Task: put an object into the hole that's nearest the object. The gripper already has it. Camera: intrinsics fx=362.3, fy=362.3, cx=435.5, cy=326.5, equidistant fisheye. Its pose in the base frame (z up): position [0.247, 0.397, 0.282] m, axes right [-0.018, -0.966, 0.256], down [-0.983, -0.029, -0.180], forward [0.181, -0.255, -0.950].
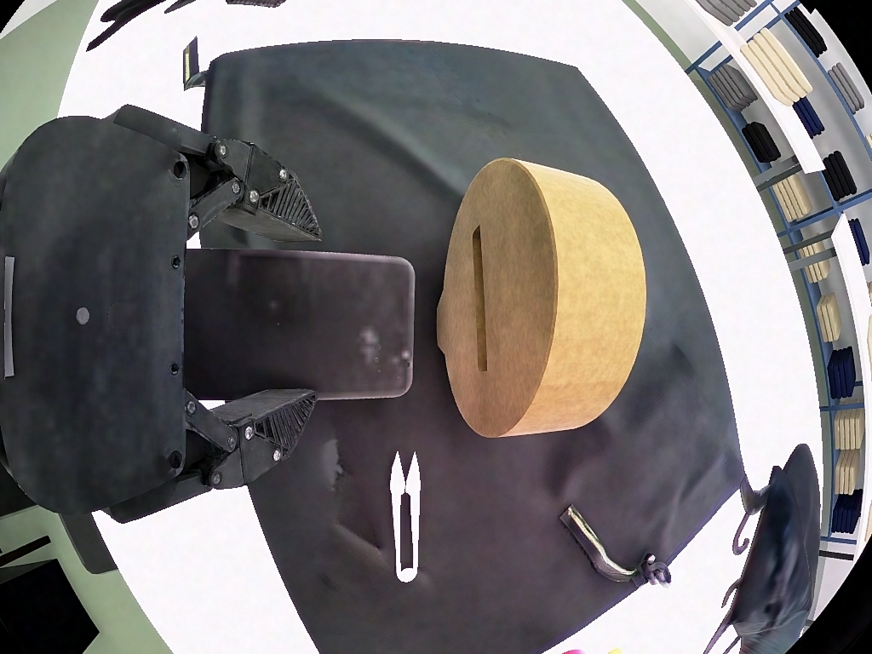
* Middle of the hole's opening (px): (479, 296)
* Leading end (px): (411, 327)
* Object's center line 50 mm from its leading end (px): (324, 326)
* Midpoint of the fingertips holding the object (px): (307, 325)
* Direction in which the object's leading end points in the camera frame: [0.92, 0.01, 0.39]
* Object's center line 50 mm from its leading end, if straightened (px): (323, 324)
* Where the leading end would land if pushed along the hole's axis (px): (469, 329)
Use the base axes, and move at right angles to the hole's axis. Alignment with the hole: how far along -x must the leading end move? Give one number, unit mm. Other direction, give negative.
-15
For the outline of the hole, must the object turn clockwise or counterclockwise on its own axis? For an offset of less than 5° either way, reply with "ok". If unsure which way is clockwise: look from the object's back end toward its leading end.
Counterclockwise
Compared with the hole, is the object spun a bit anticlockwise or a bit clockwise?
clockwise
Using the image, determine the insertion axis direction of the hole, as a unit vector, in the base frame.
[0.00, -1.00, 0.00]
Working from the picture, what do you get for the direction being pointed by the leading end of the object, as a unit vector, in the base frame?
[0.04, -0.99, -0.14]
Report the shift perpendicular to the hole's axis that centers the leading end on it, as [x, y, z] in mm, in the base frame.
[15.5, 0.0, 17.9]
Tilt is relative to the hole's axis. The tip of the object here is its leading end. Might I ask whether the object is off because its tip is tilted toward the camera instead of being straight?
No
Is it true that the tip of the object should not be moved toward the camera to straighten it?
No
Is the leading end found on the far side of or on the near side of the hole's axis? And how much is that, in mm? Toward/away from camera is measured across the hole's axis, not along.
Far side, 14 mm
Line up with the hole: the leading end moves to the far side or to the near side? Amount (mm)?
Near side, 14 mm
